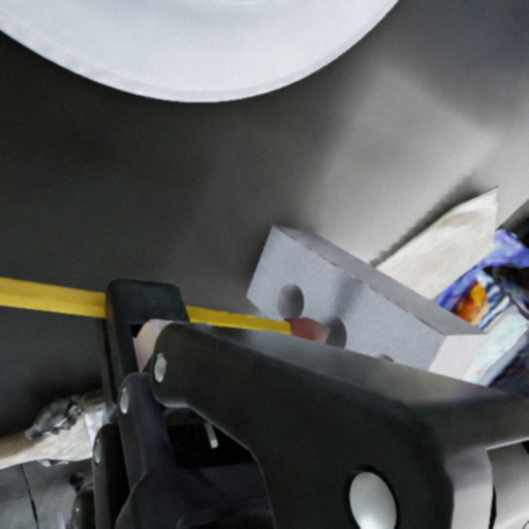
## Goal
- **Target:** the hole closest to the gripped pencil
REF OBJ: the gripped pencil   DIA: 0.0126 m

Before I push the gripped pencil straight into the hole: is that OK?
No. Swing the gripped pencil's tail end 6.7° toward the bottom of the picture and 4.9° to the near side, pivoting on its leading end. Then guide it straight in.
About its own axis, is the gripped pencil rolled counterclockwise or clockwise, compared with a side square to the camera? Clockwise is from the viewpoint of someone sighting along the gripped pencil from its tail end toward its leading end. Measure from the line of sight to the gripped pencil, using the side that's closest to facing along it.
clockwise
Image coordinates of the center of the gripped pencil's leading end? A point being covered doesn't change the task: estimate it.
(326, 336)
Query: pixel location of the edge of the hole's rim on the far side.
(313, 336)
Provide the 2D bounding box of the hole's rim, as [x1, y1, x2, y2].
[313, 313, 346, 357]
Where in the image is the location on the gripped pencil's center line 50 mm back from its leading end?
(219, 321)
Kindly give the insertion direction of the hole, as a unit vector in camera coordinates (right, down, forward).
[0.77, 0.10, 0.63]
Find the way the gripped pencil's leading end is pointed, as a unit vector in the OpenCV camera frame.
[0.82, 0.20, 0.54]
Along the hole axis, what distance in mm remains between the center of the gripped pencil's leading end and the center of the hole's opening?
2 mm
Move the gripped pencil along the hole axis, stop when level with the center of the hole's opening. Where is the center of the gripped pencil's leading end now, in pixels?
(330, 336)
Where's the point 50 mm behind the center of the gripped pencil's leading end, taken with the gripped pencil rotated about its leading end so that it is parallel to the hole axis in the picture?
(225, 338)
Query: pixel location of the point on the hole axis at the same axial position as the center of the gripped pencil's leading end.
(325, 335)
